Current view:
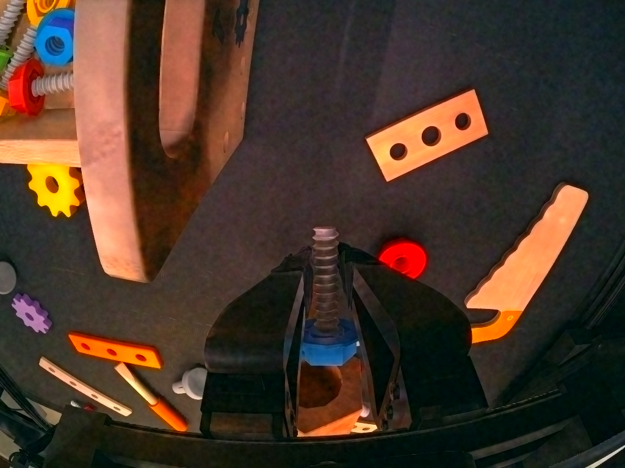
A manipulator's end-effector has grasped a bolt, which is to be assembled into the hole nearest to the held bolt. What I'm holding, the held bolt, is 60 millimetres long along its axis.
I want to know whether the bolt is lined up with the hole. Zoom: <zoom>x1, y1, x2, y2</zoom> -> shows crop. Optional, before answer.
<zoom>220, 210, 470, 460</zoom>
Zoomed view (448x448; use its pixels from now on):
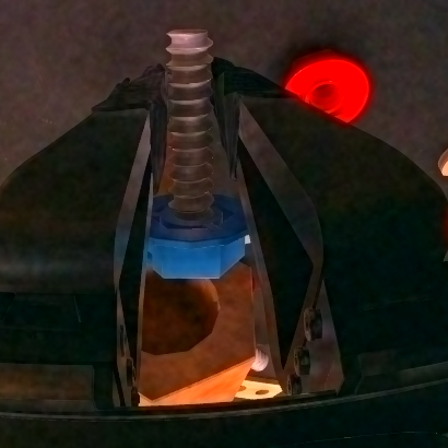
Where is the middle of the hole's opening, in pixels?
(159, 301)
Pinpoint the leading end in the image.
(191, 258)
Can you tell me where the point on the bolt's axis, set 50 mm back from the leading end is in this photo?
(189, 72)
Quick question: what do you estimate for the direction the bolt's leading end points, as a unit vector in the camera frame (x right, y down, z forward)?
[0.02, 1.00, 0.09]
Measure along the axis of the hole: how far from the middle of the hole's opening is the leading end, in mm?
21.0 mm
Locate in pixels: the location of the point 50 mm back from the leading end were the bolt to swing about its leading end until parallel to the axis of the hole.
(226, 115)
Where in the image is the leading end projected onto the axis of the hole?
(167, 260)
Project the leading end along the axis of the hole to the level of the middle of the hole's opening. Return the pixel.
(180, 299)
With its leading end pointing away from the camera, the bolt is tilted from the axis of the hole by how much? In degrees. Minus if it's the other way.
-26.2
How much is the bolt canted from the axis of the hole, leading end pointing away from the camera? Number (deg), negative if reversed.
-26.2
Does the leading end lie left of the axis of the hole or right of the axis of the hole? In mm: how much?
right, 6.0 mm
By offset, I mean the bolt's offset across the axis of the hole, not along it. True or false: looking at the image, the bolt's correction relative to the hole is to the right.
False
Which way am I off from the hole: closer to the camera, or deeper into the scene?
Deeper into the scene.
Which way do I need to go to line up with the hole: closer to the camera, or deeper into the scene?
Closer to the camera.
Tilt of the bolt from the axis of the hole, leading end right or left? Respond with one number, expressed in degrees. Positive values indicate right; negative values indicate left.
12.0
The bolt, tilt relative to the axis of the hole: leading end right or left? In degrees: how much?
right, 12.0 degrees
